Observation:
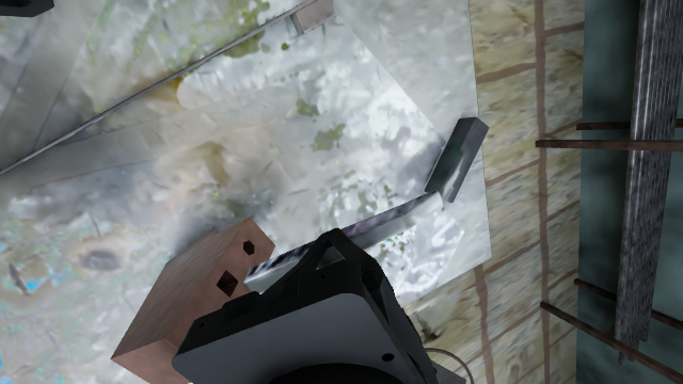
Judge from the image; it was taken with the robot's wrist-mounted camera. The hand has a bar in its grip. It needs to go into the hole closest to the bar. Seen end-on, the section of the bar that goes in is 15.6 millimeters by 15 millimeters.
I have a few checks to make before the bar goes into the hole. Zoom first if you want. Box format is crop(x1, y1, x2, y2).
crop(160, 230, 310, 380)
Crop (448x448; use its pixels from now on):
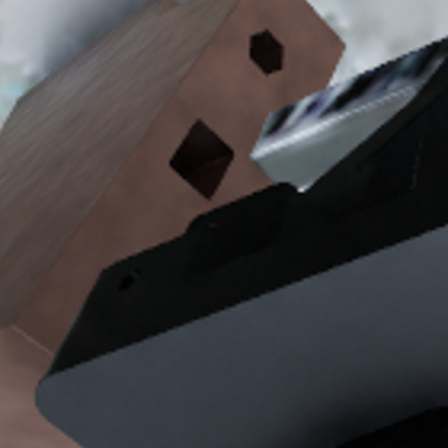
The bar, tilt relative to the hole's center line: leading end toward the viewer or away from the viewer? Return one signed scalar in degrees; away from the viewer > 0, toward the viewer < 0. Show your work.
If it were straight, the bar would be seen about 47° from end-on
It's seen about 55° from end-on
Its rear end leans 55 - 47 = 8° away from the viewer, so its leading end points toward the viewer
=> -8
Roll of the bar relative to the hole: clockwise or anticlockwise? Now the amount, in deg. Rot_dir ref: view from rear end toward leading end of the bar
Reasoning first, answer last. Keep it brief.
Across its leading end, its midline runs from [257, 134] to [292, 173]
Matched to the hole, that would run from [257, 134] to [292, 173]
So it's rolled about 0°
=> 0 deg
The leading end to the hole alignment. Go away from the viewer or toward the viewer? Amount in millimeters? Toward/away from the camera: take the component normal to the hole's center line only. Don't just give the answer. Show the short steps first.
Leading end at [275, 154], hole at [203, 158]
Gap along the axis ≈ 32.2 mm
Pushed straight in, it lands at [183, 192]
Its miss has a component of 29.3 px toward the viewer
Scale that way ≈ 3.19 px/mm
Offset = 29.3 / 3.19 = 9.2 mm
=> Away, 9.2 mm
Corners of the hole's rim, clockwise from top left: [197, 116], [236, 153], [209, 202], [167, 164]
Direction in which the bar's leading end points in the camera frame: [-0.89, 0.42, 0.19]
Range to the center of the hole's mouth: 24.2 cm
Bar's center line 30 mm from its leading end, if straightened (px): [369, 114]
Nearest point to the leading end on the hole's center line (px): [291, 120]
